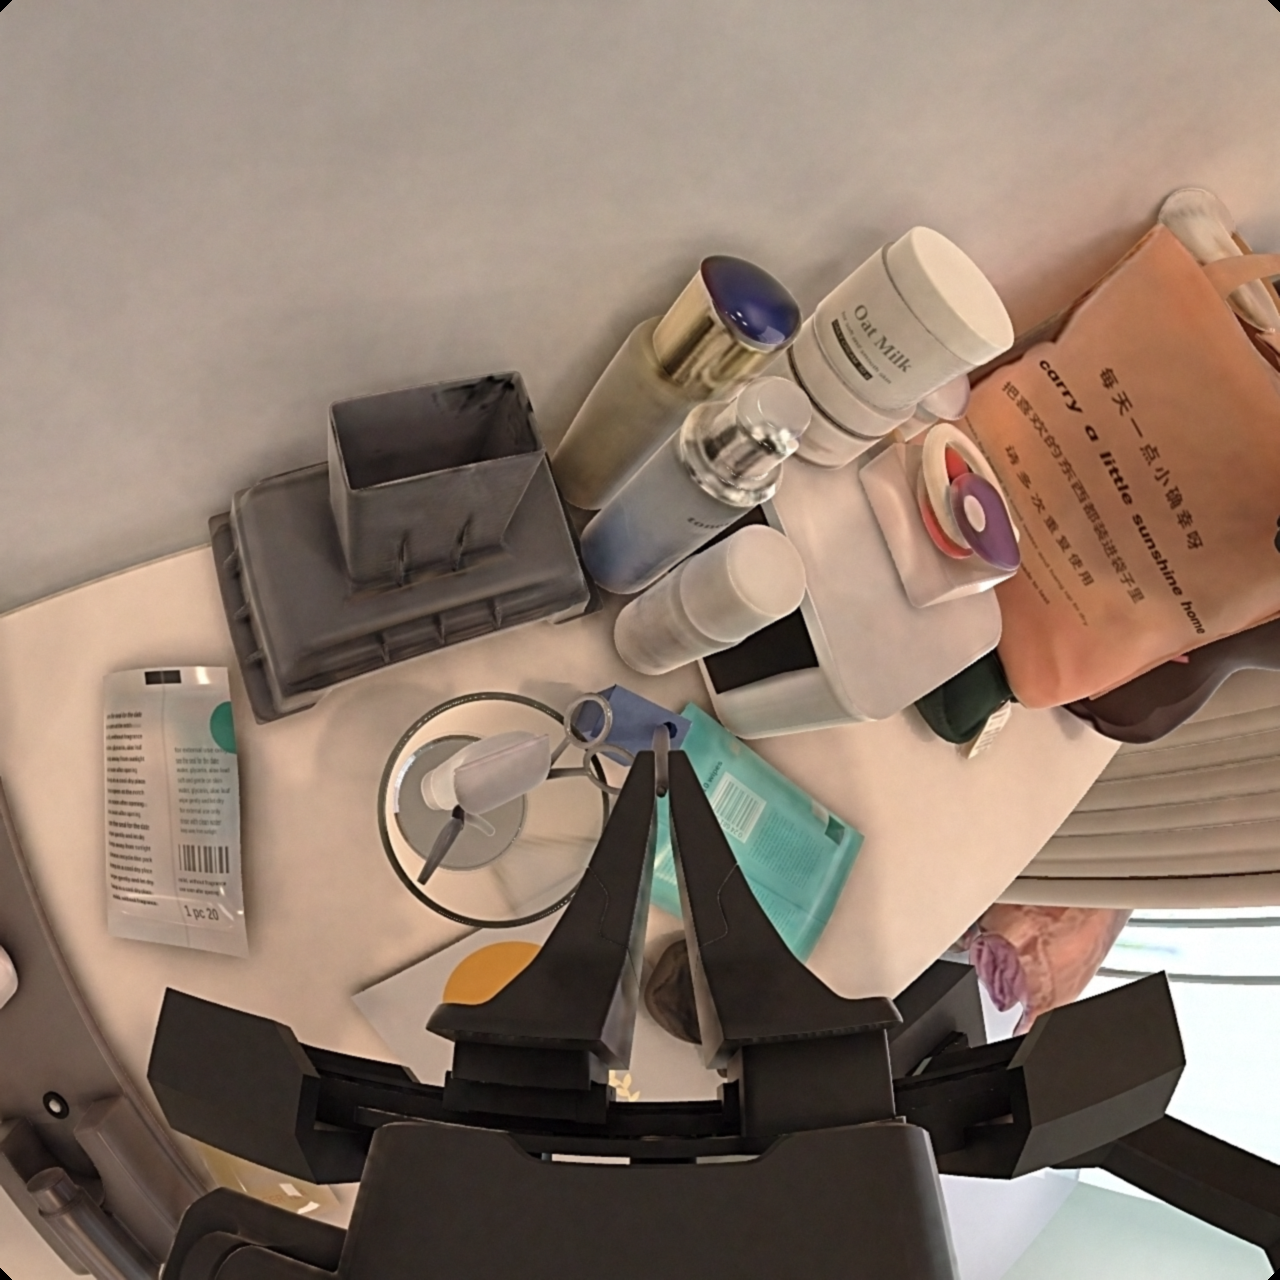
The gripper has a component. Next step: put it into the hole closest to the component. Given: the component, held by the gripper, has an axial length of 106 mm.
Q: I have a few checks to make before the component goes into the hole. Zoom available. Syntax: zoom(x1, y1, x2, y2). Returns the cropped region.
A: zoom(610, 700, 710, 800)
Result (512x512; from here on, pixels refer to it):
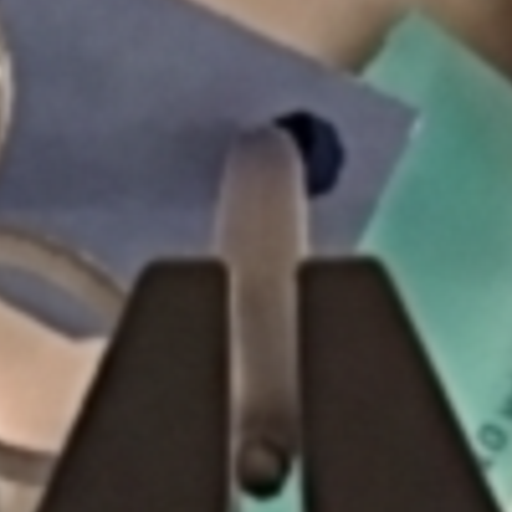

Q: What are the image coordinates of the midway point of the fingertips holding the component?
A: [255, 313]

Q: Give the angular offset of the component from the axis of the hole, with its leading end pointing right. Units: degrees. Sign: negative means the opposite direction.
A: 4

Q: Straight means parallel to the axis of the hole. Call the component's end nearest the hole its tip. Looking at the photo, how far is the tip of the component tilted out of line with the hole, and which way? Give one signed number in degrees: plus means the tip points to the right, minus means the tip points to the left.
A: 4°

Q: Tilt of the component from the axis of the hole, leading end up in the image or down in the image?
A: up

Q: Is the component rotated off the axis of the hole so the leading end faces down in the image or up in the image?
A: up

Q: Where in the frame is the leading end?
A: [265, 156]

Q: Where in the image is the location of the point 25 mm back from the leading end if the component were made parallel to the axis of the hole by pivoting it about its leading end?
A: [290, 178]

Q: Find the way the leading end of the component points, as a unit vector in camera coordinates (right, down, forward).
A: [0.03, 0.01, 1.00]

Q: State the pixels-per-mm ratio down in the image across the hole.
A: 13.0

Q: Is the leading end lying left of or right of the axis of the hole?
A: left

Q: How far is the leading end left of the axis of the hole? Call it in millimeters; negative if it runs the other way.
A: 2.9

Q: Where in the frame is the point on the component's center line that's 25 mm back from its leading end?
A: [265, 205]

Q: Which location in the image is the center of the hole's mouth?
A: [301, 156]

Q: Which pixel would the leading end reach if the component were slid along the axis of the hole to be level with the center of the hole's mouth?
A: [263, 154]
